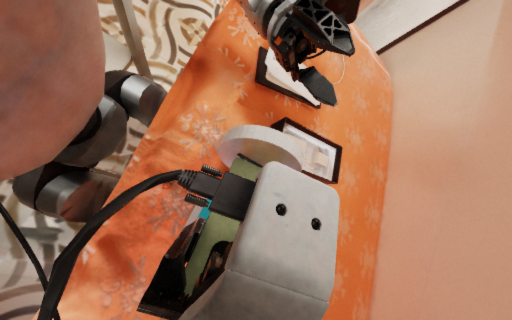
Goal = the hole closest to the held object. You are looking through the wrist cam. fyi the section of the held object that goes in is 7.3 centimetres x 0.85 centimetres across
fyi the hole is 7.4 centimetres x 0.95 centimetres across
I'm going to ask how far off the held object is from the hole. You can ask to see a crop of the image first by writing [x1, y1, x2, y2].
[200, 120, 300, 220]
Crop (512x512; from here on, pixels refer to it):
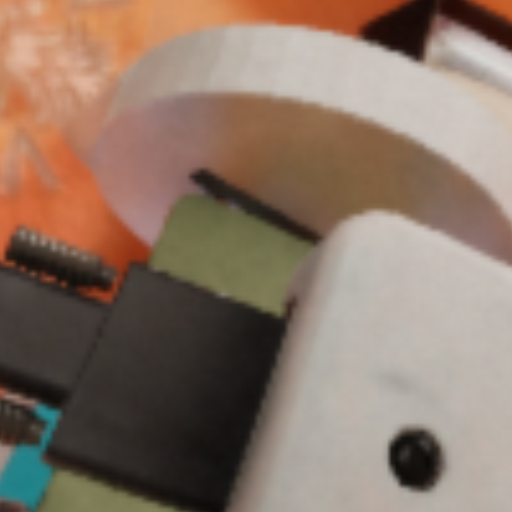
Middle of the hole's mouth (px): (298, 232)
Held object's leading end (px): (294, 243)
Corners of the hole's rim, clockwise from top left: (185, 177), (201, 166), (401, 282), (381, 288)
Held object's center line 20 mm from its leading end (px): (277, 298)
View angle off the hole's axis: 63°
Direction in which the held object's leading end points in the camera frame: [0.24, -0.73, 0.65]
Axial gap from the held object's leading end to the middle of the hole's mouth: 0.57 cm
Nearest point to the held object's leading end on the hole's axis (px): (293, 248)
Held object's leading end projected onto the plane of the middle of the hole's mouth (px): (299, 226)
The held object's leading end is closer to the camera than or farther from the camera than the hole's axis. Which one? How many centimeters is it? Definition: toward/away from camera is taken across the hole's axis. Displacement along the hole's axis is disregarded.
Can't tell exactly from this view: somewhere between 0.70 cm closer and 0.70 cm farther. I'd look again from closer, or from another side.
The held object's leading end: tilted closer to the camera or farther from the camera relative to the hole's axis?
Farther
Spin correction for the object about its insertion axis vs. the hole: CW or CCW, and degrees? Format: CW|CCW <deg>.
CW 15
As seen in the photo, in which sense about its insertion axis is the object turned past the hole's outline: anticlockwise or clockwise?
anticlockwise
